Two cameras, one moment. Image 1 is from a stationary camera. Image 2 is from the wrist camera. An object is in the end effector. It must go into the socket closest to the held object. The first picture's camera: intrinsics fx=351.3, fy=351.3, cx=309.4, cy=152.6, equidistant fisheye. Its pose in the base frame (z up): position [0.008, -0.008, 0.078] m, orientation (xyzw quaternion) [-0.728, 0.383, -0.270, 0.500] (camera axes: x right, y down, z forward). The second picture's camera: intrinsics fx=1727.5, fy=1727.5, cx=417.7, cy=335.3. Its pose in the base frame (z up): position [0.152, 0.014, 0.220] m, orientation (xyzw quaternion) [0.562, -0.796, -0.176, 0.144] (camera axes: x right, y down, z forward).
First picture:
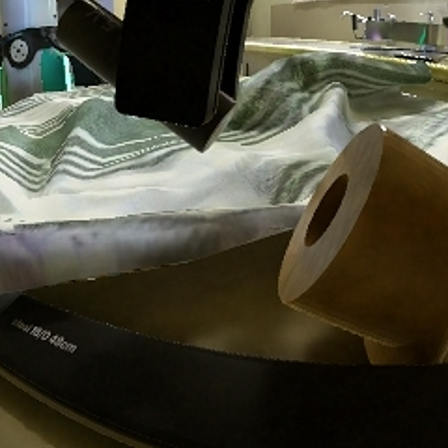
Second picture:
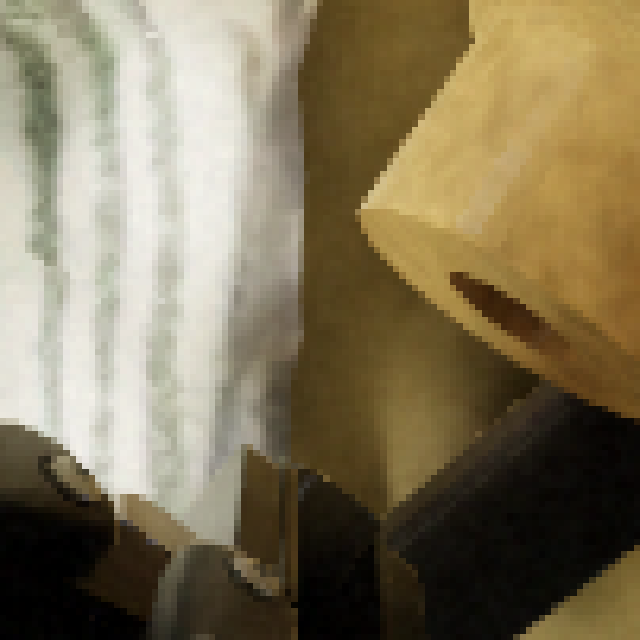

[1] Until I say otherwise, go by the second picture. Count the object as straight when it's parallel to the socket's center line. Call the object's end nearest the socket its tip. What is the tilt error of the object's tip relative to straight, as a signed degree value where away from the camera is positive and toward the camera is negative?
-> +6°
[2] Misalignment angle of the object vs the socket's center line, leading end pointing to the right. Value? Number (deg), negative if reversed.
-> 0
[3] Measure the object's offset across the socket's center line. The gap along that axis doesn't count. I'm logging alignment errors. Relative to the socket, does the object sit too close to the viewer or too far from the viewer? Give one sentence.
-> It sits too close to the viewer.
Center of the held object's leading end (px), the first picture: [222, 130]
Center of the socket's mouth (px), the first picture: [325, 209]
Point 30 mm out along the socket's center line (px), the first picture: [203, 141]
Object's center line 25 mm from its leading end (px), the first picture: [139, 69]
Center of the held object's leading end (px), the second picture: [336, 489]
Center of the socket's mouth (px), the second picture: [513, 318]
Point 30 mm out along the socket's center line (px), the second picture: [369, 533]
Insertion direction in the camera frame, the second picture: [0.55, -0.82, 0.17]
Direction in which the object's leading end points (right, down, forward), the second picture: [0.54, -0.80, 0.27]
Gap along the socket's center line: 28 mm
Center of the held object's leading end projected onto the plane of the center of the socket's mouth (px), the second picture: [474, 284]
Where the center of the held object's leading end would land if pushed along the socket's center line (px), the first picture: [329, 190]
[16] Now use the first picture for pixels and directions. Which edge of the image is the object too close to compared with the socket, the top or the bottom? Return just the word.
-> top
